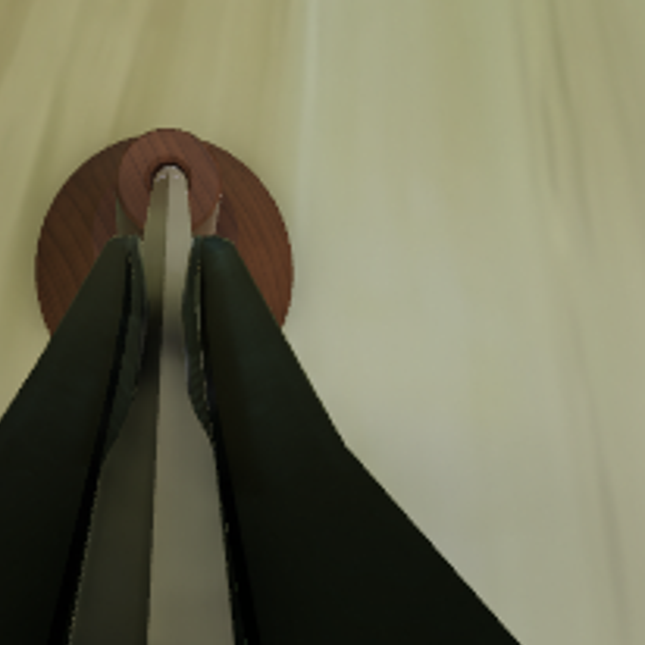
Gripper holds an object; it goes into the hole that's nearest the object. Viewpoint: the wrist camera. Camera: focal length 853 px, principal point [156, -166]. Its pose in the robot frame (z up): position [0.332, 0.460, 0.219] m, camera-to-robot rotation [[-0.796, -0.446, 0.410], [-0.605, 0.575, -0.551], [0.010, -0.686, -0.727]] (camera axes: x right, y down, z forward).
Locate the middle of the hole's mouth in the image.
[168, 178]
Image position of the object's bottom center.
[170, 181]
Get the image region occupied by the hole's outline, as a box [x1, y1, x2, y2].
[147, 157, 189, 200]
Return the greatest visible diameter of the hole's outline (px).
43
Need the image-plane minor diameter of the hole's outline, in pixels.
42
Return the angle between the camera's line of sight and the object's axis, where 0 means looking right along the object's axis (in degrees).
7
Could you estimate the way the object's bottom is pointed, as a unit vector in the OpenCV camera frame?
[0.02, 0.27, 0.96]
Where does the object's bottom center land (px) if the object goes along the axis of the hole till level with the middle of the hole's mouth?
[169, 190]
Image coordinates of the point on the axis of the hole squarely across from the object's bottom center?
[168, 168]
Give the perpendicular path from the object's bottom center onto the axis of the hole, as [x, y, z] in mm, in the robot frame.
[2.0, -2.1, 0.0]
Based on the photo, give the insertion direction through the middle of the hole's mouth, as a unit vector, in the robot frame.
[0.00, 0.00, -1.00]
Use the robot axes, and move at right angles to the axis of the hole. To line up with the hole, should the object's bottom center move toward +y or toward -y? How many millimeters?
2.1 mm -y
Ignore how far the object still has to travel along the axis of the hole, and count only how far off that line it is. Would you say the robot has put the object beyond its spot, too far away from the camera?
No
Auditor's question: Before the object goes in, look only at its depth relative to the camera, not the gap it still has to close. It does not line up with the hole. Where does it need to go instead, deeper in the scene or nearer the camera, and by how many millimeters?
Deeper in the scene, 2.9 mm
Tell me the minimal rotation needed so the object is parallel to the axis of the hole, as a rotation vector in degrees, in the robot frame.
[23, 16, 0]
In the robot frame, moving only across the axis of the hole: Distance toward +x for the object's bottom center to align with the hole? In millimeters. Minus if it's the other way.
2.0
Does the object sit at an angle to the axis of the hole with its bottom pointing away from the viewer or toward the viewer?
away
